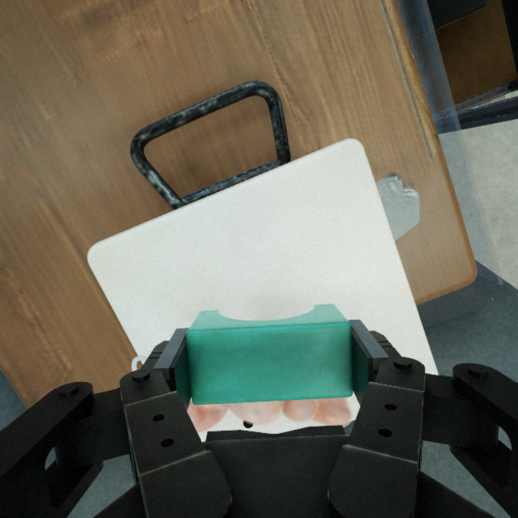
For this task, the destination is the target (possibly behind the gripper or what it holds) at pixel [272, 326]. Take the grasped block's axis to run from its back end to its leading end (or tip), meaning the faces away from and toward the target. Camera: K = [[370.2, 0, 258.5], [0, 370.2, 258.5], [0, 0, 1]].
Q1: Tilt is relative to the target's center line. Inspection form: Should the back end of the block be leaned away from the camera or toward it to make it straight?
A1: The back end should be leaned 7° away from the camera.

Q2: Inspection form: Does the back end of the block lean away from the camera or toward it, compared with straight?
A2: The back end leans 7° toward the camera.

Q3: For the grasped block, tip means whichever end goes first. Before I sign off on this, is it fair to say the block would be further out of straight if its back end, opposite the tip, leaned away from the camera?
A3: No

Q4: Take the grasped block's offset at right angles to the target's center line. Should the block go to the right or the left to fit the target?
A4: It should go to the right.

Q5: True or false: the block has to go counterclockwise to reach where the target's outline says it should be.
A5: True.

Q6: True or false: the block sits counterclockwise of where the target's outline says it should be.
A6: False.

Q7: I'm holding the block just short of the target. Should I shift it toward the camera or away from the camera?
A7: I should shift it away from the camera.

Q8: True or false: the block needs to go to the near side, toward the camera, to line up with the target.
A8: False

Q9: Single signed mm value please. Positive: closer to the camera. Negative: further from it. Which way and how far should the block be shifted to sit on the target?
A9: -9
